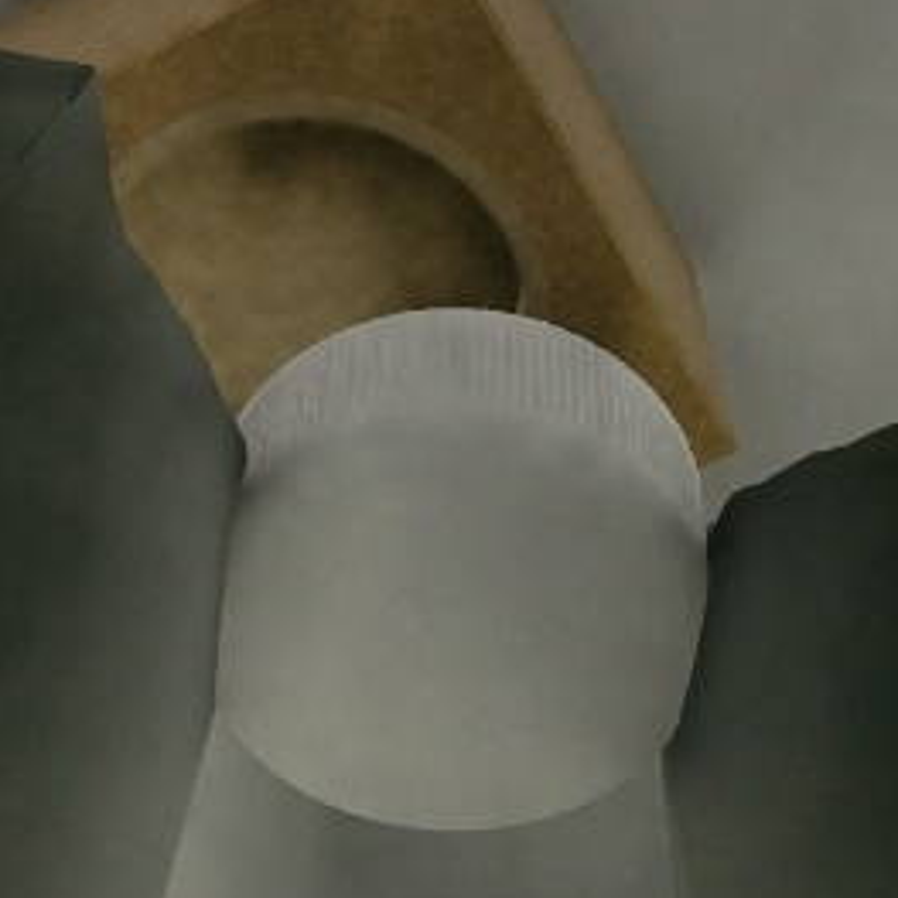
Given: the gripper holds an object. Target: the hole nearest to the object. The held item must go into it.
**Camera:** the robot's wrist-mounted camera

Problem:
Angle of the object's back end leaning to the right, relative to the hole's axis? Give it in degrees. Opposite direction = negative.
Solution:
-1
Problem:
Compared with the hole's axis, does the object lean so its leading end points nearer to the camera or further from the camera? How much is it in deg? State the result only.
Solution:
0°
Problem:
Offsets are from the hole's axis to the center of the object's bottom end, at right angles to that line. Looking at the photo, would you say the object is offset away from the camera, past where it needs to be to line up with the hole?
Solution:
Yes
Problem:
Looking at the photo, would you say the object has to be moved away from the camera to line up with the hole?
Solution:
No
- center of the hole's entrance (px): x=306, y=319
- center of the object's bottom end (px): x=456, y=521
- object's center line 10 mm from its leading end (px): x=454, y=630
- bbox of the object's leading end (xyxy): [212, 306, 702, 709]
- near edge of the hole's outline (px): x=314, y=118
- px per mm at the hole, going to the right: 15.2
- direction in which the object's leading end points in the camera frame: [0.00, -0.50, 0.87]
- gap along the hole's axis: 20.1 mm
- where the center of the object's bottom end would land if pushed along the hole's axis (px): x=455, y=345
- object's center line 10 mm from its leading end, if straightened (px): x=457, y=631
